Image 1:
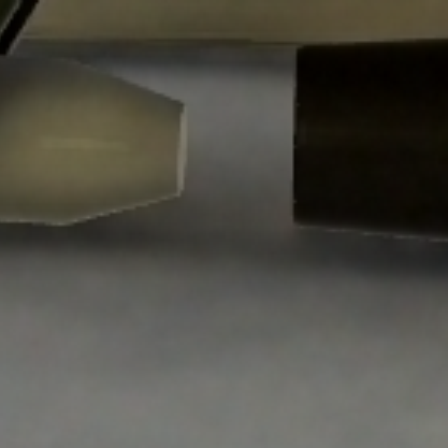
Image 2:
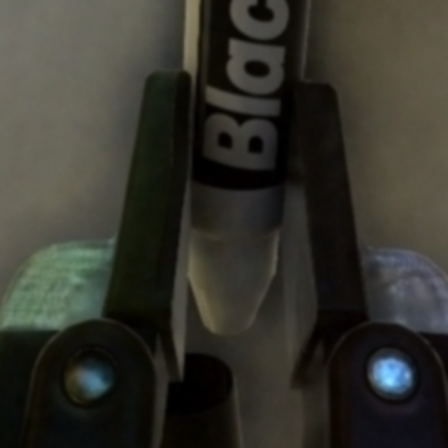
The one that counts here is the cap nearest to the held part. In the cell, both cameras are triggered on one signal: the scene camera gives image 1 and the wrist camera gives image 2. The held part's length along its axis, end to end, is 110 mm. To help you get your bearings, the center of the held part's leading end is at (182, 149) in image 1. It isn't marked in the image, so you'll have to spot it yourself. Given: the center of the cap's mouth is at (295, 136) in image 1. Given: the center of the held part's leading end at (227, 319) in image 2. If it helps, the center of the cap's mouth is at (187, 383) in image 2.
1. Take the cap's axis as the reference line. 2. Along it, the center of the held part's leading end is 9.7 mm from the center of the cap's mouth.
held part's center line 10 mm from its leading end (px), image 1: (69, 142)
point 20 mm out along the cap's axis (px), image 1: (63, 131)
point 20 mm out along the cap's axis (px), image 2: (182, 274)
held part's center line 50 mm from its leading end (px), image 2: (246, 26)
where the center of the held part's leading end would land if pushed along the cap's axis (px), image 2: (229, 370)
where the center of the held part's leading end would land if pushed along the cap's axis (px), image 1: (293, 152)
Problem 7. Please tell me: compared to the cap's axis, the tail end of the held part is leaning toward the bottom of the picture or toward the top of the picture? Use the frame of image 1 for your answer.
up
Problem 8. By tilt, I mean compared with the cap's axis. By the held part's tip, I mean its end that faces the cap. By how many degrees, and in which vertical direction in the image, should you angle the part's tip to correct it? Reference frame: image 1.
2° up
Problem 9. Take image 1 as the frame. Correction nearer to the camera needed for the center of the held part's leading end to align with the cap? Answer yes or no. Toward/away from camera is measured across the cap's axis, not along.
yes
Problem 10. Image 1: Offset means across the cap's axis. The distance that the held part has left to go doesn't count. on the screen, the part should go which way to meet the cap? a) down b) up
b
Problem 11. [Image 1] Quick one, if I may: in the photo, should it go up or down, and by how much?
Up, 1.4 mm
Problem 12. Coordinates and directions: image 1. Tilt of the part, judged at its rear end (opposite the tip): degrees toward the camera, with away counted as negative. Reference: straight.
-4°
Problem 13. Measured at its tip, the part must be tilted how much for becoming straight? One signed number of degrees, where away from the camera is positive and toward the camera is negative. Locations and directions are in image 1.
+4°
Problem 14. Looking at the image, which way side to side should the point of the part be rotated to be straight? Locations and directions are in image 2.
Right
